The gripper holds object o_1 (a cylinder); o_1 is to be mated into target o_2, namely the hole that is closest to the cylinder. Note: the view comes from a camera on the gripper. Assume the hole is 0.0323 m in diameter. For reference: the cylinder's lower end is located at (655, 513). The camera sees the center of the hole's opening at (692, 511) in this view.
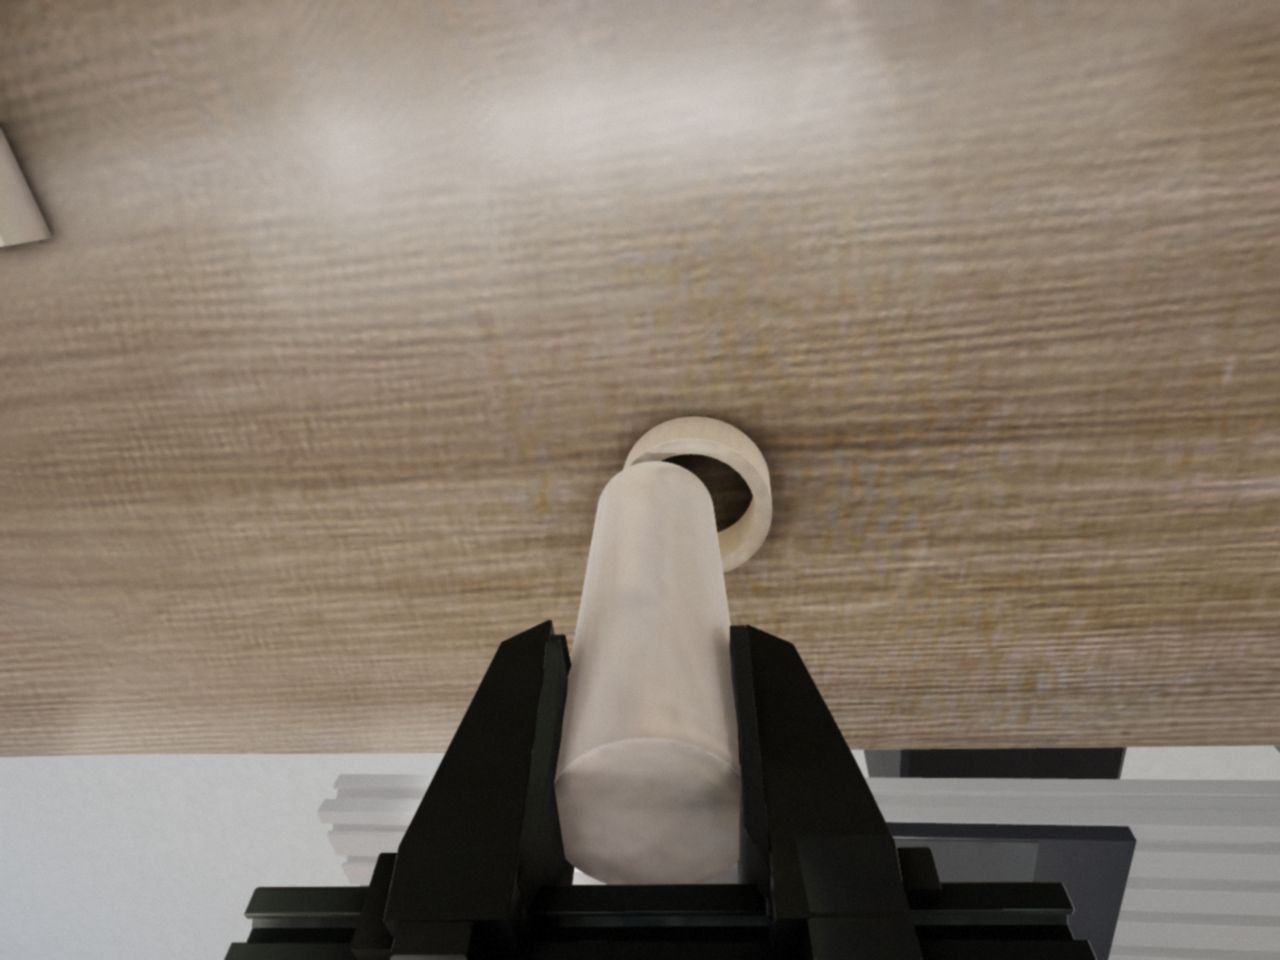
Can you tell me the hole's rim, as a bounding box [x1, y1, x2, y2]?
[631, 454, 754, 564]

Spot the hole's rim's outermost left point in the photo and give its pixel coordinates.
(630, 501)

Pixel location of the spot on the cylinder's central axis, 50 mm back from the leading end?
(653, 634)

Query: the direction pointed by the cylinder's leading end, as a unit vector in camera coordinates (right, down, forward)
[0.03, -0.42, 0.91]

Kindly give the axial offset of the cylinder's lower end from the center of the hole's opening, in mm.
5.1 mm

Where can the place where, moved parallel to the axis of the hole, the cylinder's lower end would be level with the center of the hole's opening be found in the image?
(657, 504)

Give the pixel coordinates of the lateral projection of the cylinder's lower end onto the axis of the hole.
(690, 521)

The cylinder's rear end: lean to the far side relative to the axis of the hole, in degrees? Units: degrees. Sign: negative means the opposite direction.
-2

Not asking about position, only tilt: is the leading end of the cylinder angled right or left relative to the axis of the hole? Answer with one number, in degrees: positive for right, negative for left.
-5

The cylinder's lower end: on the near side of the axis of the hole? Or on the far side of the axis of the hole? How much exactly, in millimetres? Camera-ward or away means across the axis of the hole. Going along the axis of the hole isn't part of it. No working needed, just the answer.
near side, 0.4 mm

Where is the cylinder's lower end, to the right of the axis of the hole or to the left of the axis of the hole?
left

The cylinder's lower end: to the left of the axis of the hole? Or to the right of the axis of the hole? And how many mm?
left, 9.2 mm
